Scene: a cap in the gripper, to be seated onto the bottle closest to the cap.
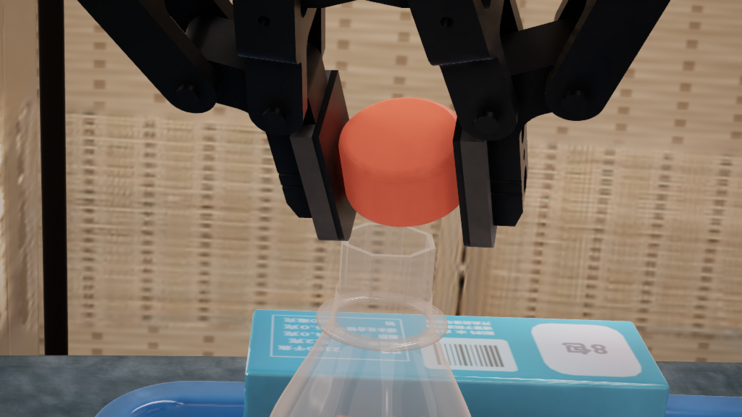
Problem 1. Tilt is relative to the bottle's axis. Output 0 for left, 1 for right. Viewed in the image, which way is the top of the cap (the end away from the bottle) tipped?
0

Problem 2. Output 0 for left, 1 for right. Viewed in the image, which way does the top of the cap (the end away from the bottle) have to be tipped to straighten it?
1

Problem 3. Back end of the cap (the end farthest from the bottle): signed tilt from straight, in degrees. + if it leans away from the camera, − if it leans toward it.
-24°

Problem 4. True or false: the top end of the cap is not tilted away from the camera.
True

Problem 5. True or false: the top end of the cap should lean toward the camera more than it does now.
False

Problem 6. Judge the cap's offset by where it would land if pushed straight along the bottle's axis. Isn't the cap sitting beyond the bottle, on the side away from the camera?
No

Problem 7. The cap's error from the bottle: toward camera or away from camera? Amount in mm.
Toward camera, 3.4 mm.

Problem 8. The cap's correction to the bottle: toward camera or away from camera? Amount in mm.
Away from camera, 3.4 mm.

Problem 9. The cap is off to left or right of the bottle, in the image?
Right
